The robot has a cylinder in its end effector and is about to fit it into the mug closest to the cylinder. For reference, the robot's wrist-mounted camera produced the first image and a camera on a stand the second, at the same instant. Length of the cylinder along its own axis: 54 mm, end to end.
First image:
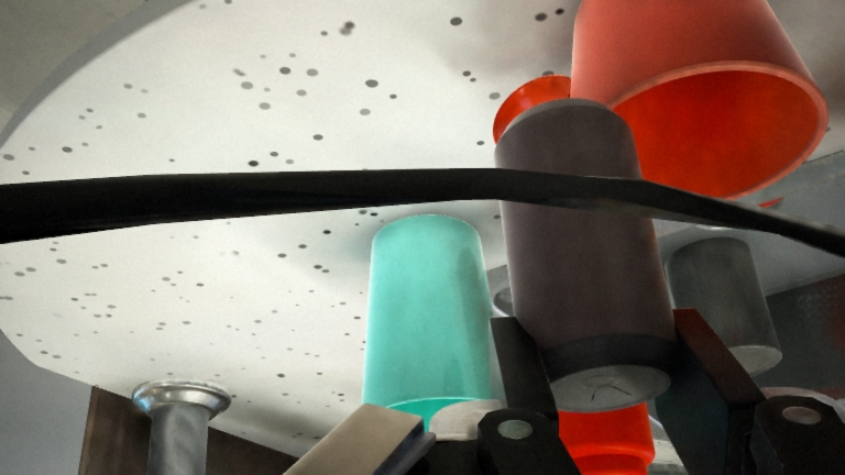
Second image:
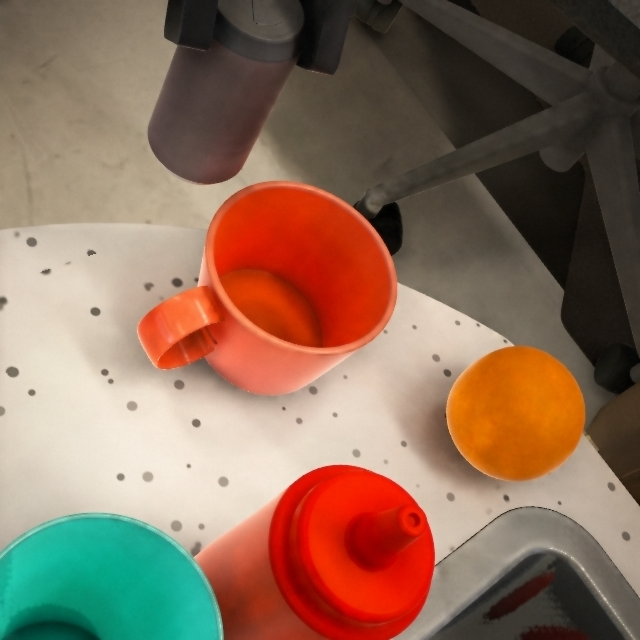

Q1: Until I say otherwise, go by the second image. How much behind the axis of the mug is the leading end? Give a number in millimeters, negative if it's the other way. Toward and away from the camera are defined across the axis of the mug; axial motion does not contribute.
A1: 7
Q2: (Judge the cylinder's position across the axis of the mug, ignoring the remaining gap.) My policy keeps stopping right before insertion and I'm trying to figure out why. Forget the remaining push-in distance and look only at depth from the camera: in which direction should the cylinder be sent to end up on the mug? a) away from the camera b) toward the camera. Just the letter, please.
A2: b
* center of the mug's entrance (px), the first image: (694, 146)
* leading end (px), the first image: (560, 134)
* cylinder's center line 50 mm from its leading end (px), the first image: (600, 367)
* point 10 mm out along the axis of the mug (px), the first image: (703, 183)
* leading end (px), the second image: (193, 150)
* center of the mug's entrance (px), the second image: (304, 264)
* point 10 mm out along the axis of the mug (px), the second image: (317, 245)
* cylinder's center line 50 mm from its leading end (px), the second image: (252, 16)
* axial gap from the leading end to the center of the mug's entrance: 12 mm
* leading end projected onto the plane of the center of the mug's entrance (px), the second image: (182, 177)
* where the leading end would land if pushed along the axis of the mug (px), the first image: (553, 86)
